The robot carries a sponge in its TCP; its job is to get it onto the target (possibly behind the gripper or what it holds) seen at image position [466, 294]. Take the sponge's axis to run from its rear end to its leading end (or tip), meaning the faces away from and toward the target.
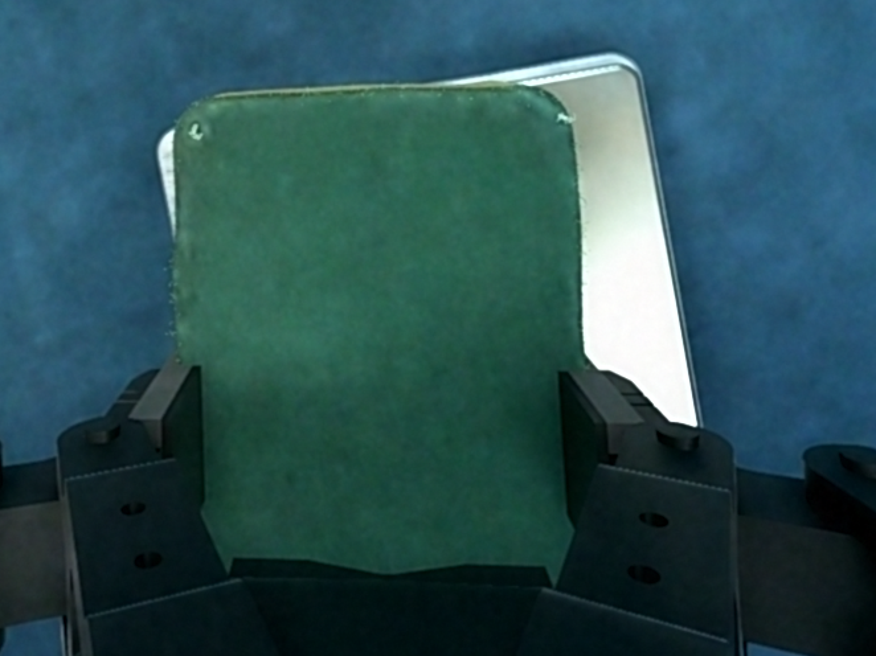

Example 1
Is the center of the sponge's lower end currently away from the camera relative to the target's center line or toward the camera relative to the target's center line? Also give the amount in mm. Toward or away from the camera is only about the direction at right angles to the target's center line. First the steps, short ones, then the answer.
Leading end at [369, 358], target at [466, 294]
Gap along the axis ≈ 38.7 mm
Pushed straight on, it lands at [370, 286]
Its miss has a component of 17.4 px toward the camera
Scale that way ≈ 3.98 px/mm
Offset = 17.4 / 3.98 = 4.4 mm
Answer: 4.4 mm toward
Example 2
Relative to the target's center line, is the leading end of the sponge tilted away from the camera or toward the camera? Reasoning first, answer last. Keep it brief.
Leading end at [369, 358]
30 mm back along its center line: [367, 420]
If it were straight, that would be at [368, 445]
The difference has a component of 24.2 px toward the camera
At about 6.03 px/mm, that's 24.2 / 6.03 = 4.0 mm
Its rear end leans asin(4.0 / 30) = 8° that way, so its leading end points away from the camera
Answer: Away
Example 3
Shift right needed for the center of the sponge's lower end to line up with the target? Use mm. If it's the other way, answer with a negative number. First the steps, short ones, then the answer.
Leading end at [369, 358], target at [466, 294]
Gap along the axis ≈ 38.7 mm
Pushed straight on, it lands at [370, 286]
Its miss has a component of 93.5 px left
Scale that way ≈ 4.09 px/mm
Offset = 93.5 / 4.09 = 22.9 mm
Answer: 22.9
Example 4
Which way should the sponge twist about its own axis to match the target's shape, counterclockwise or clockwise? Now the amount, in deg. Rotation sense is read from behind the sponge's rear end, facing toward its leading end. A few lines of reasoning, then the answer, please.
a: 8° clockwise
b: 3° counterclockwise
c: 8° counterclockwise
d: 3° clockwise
Across its leading end, its midline runs from [199, 357] to [551, 360]
Matched to the target, that would run from [201, 380] to [548, 335]
So it's rolled about 8° clockwise
Answer: c
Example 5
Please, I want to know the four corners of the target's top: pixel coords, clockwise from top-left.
[234, 128], [639, 59], [711, 470], [308, 508]
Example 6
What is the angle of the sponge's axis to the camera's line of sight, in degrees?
18
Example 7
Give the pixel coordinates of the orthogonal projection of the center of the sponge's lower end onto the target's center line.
[489, 370]
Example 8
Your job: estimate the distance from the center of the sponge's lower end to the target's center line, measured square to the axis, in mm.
23.3
